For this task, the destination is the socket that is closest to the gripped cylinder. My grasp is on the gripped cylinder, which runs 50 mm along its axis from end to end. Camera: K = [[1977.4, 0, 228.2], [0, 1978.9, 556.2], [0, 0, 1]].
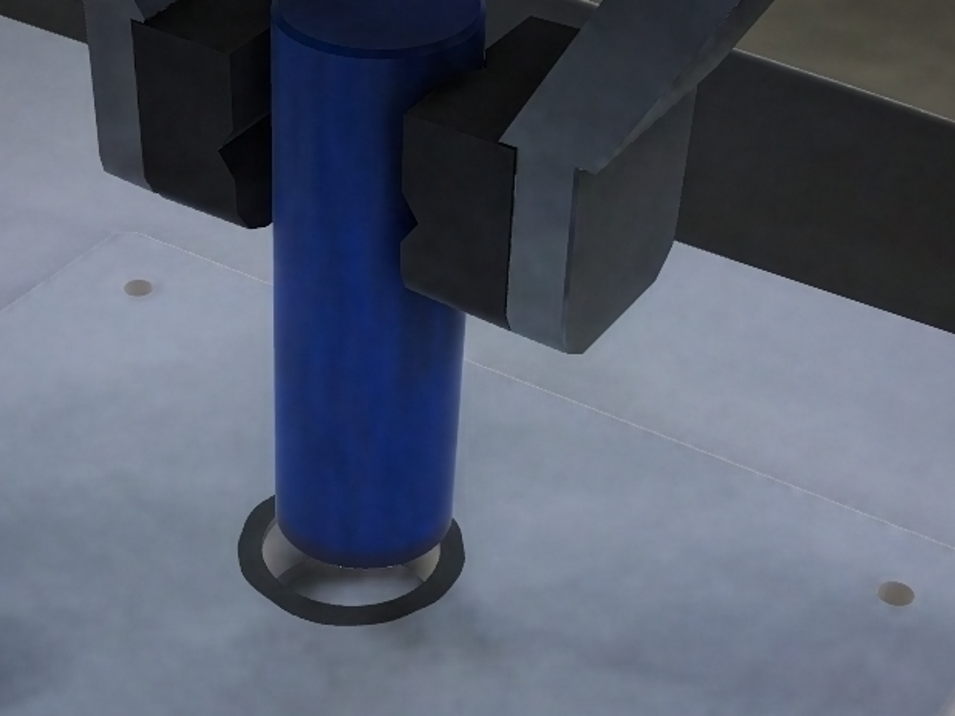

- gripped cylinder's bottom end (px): (363, 514)
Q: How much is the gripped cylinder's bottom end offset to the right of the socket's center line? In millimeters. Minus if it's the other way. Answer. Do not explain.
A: 1.1
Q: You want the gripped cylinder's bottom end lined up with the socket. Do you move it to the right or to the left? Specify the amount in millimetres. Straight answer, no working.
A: left, 1.1 mm
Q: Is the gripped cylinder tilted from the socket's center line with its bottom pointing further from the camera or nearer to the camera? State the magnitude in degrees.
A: further, 1°
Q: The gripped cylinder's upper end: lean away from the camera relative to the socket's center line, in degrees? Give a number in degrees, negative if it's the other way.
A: -1
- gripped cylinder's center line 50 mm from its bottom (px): (377, 3)
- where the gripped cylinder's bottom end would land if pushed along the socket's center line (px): (361, 582)
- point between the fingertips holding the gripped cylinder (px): (378, 242)
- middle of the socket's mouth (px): (350, 546)
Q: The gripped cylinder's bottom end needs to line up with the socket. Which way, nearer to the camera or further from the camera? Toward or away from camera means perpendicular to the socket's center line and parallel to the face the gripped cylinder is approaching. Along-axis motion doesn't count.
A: further
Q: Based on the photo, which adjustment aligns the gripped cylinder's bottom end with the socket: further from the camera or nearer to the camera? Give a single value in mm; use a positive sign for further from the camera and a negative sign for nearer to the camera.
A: 5.2
